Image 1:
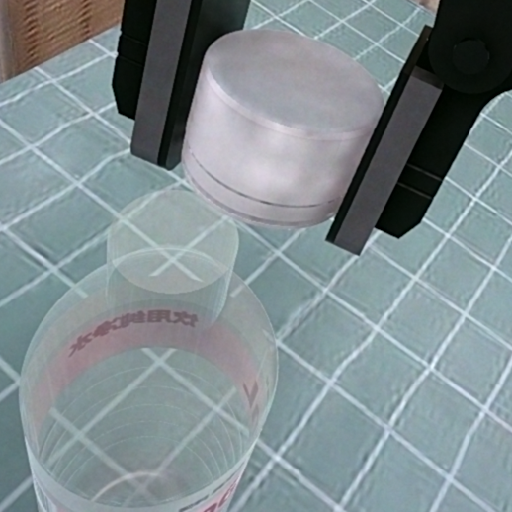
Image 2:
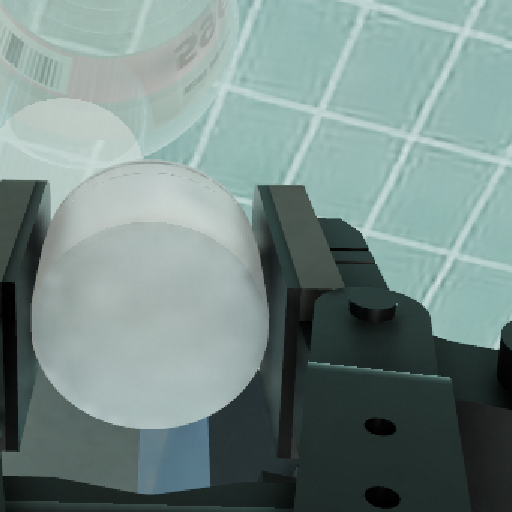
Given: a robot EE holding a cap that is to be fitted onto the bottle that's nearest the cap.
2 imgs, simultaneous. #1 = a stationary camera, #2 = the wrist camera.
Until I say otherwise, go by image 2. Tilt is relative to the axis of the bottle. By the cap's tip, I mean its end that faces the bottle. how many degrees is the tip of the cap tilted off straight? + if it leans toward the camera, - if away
-10°
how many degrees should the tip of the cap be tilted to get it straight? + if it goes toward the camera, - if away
+10°
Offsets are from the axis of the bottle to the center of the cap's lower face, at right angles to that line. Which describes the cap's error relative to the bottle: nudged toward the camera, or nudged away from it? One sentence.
It's nudged toward the camera.
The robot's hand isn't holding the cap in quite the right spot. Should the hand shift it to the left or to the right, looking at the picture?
It should shift it to the left.
